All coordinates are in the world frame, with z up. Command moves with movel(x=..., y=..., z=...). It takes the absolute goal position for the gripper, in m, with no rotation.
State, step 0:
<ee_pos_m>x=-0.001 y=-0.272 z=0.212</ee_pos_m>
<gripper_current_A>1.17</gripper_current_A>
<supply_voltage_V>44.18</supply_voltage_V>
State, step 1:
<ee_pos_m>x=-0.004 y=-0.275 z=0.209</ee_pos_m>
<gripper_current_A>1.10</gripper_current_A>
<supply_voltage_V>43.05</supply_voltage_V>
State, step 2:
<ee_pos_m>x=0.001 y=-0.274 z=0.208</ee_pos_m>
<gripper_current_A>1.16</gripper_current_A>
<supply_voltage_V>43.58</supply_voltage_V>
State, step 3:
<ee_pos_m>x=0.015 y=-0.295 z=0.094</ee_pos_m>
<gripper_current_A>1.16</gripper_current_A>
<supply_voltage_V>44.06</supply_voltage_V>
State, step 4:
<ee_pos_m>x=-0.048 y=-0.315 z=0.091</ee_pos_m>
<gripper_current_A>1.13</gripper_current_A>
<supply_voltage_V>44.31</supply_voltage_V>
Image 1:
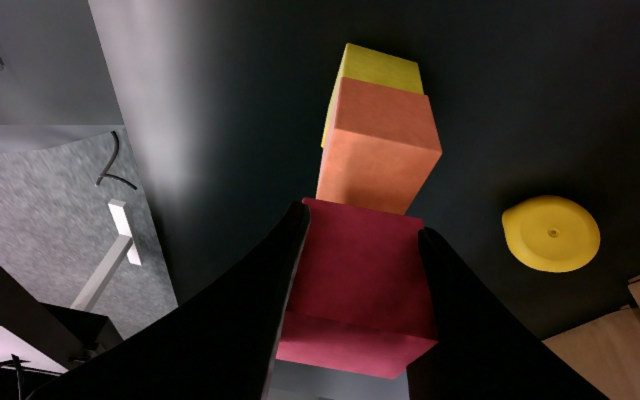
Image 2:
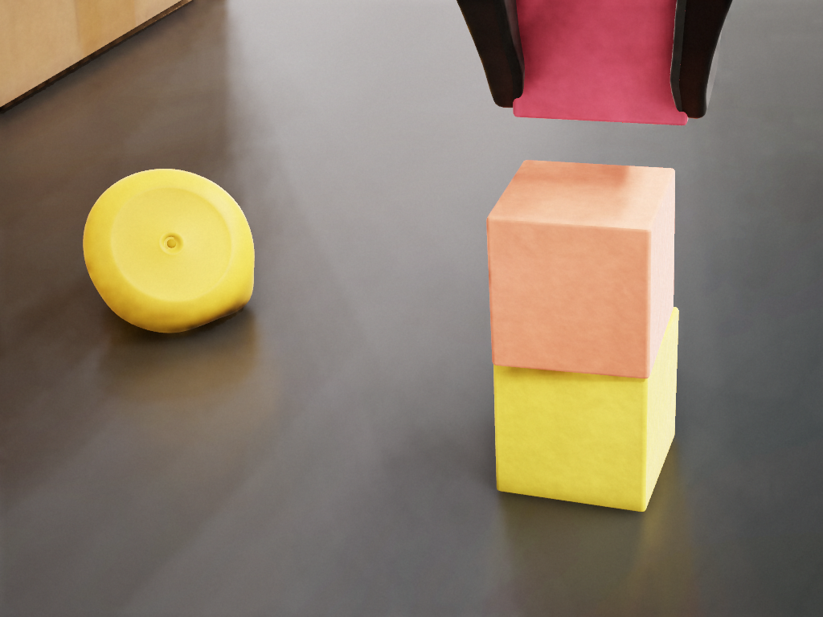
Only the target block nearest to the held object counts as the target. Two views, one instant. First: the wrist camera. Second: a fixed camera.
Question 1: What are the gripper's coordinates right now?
x=-0.048 y=-0.315 z=0.091
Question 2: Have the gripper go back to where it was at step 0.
movel(x=-0.001, y=-0.272, z=0.212)
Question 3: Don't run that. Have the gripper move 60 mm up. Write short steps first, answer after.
Now at x=-0.048 y=-0.315 z=0.091
Move by x=0.000 y=0.000 z=0.060
x: -0.048 + 0.000 = -0.048
y: -0.315 + 0.000 = -0.315
z: 0.091 + 0.060 = 0.151
=> movel(x=-0.048, y=-0.315, z=0.151)
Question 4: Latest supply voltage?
44.31 V
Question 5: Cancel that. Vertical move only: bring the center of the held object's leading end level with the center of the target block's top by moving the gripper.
movel(x=-0.048, y=-0.315, z=0.073)
